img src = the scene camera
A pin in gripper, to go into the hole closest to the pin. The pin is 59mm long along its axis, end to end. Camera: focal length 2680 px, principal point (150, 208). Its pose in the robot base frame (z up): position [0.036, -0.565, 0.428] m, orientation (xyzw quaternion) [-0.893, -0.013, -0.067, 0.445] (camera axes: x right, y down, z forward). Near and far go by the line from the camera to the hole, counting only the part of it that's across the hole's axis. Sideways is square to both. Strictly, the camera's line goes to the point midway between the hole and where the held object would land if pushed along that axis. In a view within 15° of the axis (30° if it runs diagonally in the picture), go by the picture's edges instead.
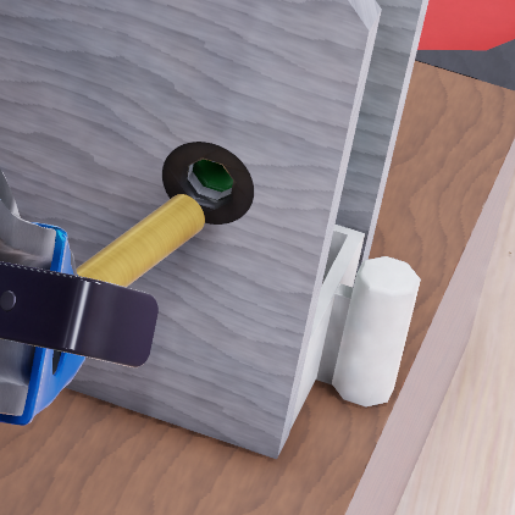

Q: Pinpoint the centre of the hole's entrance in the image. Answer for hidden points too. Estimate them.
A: (208, 183)

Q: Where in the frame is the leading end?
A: (188, 212)

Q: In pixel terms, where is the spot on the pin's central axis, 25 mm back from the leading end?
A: (107, 273)

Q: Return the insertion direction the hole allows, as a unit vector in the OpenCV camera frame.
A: [0.35, -0.53, 0.77]

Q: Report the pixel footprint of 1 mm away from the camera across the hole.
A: 4.2

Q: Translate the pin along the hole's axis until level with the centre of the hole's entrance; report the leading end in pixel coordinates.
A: (199, 196)

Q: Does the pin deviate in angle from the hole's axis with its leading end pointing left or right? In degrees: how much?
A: right, 14 degrees

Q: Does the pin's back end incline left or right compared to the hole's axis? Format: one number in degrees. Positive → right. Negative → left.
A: -14

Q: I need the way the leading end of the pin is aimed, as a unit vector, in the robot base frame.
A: [0.62, 0.78, 0.01]

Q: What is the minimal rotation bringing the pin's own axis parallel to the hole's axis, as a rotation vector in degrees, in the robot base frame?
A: [0, 0, 15]

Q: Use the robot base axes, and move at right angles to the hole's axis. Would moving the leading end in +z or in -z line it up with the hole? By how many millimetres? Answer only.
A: +z, 3.6 mm

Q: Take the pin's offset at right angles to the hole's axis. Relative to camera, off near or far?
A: Far

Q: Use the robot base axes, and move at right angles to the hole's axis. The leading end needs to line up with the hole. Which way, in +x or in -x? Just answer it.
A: +x

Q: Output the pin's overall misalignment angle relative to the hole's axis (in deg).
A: 15 degrees
